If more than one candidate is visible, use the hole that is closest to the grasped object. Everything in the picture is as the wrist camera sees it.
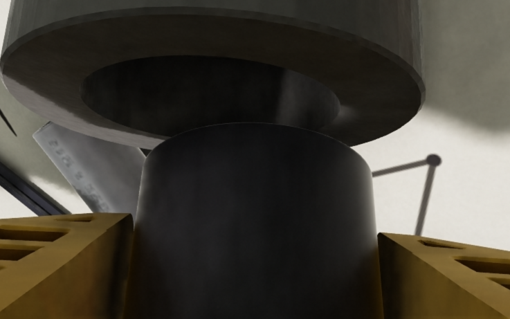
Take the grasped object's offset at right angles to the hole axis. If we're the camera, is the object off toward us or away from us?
away from us

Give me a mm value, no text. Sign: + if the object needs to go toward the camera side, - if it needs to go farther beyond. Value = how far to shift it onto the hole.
6

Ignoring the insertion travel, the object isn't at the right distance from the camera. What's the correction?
Bring it closer to the camera.

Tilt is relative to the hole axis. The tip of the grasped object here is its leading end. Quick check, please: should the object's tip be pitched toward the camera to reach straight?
Yes

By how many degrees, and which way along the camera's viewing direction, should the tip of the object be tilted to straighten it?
13.4° toward the camera

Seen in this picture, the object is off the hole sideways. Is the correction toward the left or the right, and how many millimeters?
Toward the left, 8 mm
